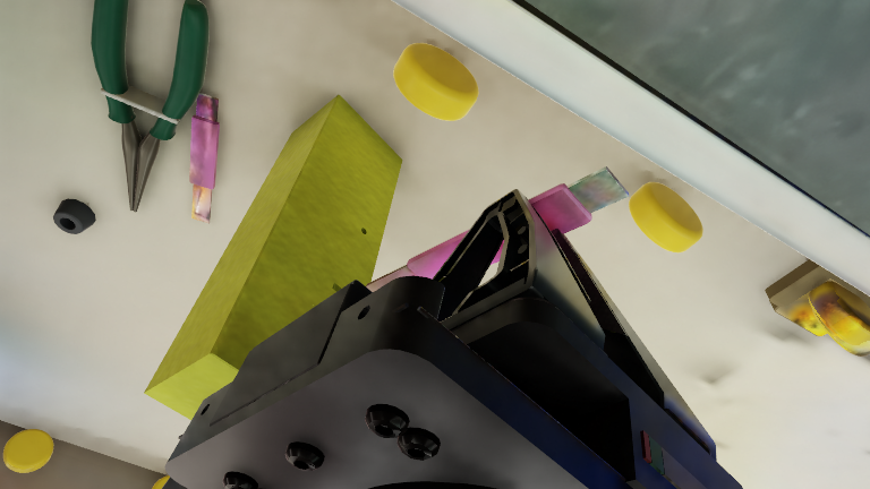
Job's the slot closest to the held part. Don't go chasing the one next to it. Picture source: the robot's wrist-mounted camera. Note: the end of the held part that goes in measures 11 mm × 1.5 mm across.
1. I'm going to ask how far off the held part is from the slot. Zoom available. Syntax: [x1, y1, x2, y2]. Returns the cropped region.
[300, 190, 480, 370]
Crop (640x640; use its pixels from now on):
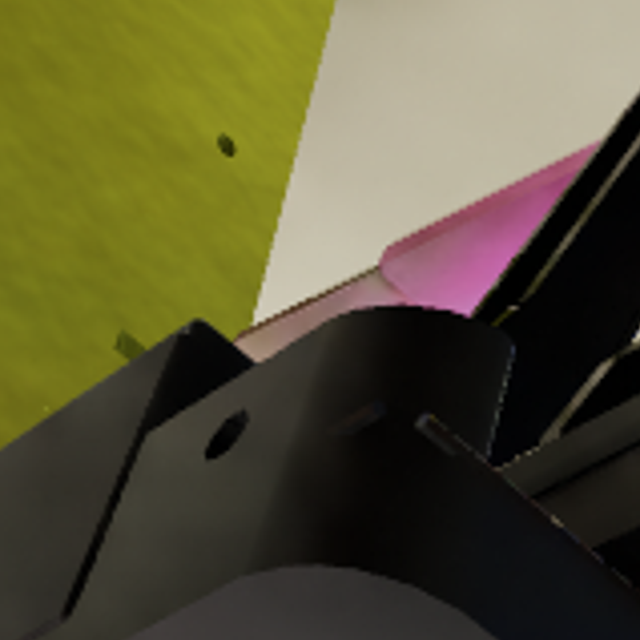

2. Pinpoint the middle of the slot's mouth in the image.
(158, 371)

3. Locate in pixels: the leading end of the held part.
(270, 368)

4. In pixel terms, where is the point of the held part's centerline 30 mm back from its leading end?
(451, 283)

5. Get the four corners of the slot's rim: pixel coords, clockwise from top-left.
(120, 327), (201, 393), (195, 415), (114, 348)

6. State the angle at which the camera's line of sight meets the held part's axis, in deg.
42°

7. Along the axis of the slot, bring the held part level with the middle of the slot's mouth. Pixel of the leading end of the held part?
(194, 409)

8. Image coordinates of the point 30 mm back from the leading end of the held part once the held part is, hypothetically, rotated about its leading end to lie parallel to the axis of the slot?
(477, 254)

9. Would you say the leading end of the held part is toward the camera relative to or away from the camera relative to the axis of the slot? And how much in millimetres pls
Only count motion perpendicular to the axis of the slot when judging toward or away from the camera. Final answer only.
away, 2 mm

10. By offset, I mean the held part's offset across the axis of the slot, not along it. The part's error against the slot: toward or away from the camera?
Away

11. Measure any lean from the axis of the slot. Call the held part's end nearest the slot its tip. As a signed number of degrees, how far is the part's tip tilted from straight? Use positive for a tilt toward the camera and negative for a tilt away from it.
-12°

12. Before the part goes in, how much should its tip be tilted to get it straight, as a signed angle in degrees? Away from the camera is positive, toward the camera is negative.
-12°

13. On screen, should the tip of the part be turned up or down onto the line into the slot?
down
